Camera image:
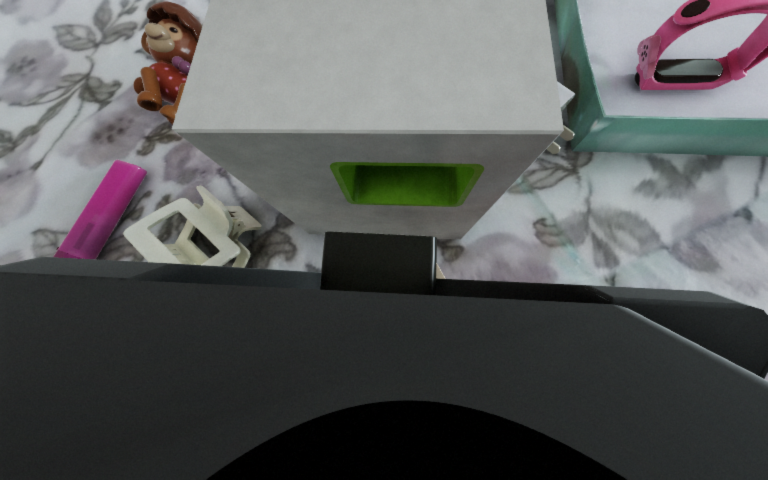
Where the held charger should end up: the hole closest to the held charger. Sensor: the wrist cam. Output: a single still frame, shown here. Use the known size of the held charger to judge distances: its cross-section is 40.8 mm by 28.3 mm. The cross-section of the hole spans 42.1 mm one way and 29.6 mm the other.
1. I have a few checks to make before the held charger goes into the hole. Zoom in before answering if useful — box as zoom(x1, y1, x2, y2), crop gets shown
zoom(240, 90, 500, 350)
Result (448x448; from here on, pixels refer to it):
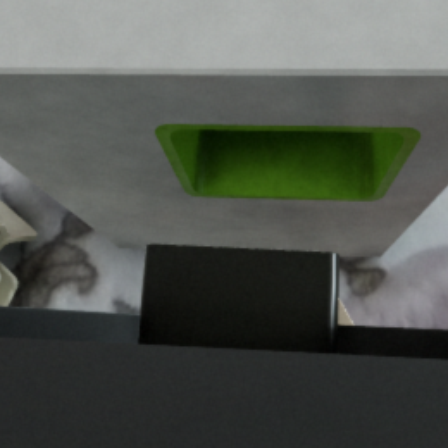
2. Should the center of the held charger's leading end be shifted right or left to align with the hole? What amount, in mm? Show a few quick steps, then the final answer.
Leading end at (243, 256), hole at (283, 168)
Gap along the axis ≈ 14.9 mm
Pushed straight in, it lands at (246, 197)
Its miss has a component of 35.1 px left
Scale that way ≈ 4.44 px/mm
Offset = 35.1 / 4.44 = 7.9 mm
So: 7.9 mm right
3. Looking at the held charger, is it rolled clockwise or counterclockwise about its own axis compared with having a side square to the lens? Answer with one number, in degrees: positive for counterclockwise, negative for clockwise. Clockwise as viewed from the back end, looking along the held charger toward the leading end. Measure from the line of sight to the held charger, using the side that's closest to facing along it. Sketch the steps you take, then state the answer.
Across its leading end, its midline runs from (157, 252) to (329, 260)
Square to the camera, that would run from (156, 252) to (329, 261)
So it's rolled about 1° counterclockwise
So: 1
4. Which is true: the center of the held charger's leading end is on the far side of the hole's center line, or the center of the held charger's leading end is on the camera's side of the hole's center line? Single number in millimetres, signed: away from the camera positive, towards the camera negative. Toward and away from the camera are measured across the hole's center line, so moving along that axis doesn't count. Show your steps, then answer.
Leading end at (243, 256), hole at (283, 168)
Gap along the axis ≈ 14.9 mm
Pushed straight in, it lands at (246, 197)
Its miss has a component of 30.0 px away from the camera
Scale that way ≈ 1.82 px/mm
Offset = 30.0 / 1.82 = 16.5 mm
So: 16.5
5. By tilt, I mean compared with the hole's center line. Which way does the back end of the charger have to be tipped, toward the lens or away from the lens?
Toward the lens
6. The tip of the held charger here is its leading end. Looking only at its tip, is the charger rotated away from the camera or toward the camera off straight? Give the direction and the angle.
Toward the camera, 6°
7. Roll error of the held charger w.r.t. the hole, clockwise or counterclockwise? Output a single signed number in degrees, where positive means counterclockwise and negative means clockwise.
-3
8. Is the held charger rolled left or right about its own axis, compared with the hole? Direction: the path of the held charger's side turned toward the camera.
Right
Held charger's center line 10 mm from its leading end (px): (241, 299)
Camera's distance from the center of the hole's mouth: 9.1 cm
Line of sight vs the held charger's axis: 82 degrees
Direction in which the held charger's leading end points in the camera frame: [0.05, -0.99, 0.14]
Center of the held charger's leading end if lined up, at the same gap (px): (281, 237)
